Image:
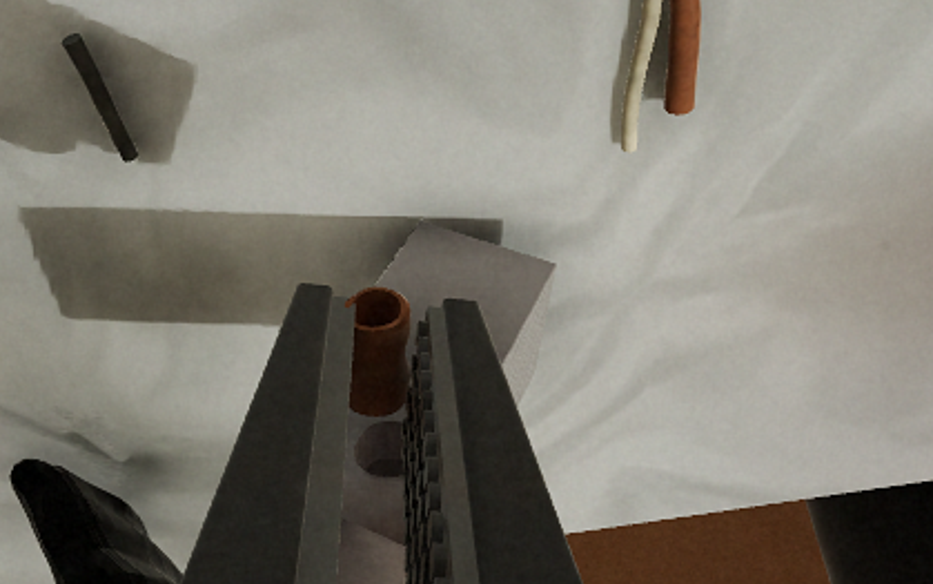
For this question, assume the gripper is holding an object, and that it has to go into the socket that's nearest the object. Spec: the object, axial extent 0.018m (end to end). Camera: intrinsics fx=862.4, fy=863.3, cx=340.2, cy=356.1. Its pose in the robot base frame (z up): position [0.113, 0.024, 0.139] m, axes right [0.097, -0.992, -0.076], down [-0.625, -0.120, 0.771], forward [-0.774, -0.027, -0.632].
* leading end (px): [378, 397]
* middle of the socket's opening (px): [390, 448]
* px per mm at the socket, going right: 6.6
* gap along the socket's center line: 15 mm
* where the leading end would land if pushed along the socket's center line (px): [379, 459]
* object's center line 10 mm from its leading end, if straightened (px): [377, 349]
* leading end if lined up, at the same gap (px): [389, 386]
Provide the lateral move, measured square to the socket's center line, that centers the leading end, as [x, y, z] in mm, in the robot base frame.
[0.2, -1.5, -1.9]
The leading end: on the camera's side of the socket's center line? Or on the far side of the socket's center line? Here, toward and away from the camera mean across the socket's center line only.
camera's side
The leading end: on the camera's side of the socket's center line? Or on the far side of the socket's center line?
camera's side
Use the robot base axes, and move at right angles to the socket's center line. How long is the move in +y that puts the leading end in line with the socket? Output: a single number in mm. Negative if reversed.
-2
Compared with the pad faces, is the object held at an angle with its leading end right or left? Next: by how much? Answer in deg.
6° right
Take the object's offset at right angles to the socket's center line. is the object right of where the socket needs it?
no
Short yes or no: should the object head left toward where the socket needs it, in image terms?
No
